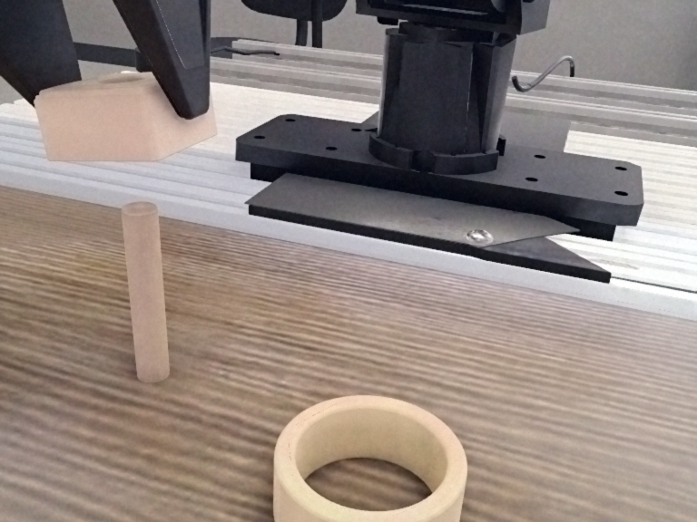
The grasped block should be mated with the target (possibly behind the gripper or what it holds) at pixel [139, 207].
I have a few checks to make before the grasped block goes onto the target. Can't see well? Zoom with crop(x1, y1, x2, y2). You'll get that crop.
crop(40, 50, 280, 290)
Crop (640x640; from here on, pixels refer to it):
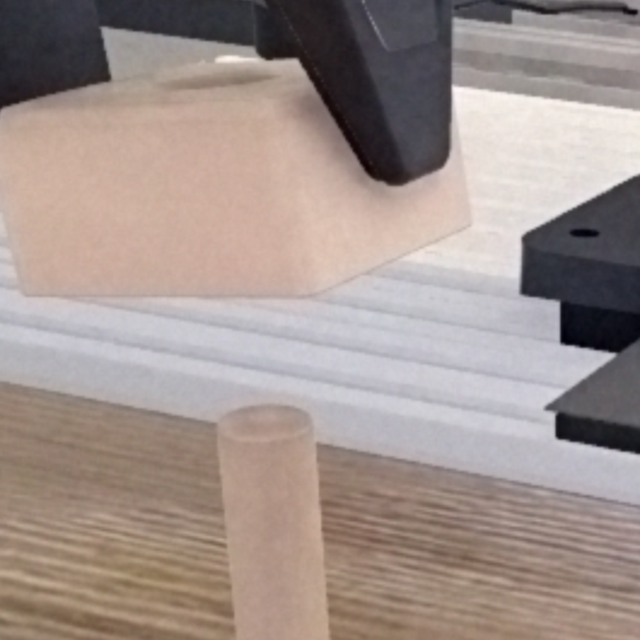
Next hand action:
Swing the grasped block's rear end 6.2° right and 6.2° closer to the camera, pivoting on its bottom. Move the grasped block 1 mm left and 2 mm closer to the camera. Then slide it straight on.
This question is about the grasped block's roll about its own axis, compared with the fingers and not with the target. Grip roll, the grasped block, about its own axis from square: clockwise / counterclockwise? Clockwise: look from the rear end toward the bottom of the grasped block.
Clockwise
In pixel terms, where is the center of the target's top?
x=265, y=419
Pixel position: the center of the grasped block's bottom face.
x=258, y=258
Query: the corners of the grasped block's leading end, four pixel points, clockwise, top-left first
x=13, y=297, x=216, y=225, x=483, y=223, x=309, y=299
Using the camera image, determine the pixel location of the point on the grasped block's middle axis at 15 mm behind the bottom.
x=225, y=88
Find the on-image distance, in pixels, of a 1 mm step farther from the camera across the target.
4.0
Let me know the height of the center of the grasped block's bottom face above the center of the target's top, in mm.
15 mm
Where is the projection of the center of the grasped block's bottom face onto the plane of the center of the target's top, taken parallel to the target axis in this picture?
x=270, y=411
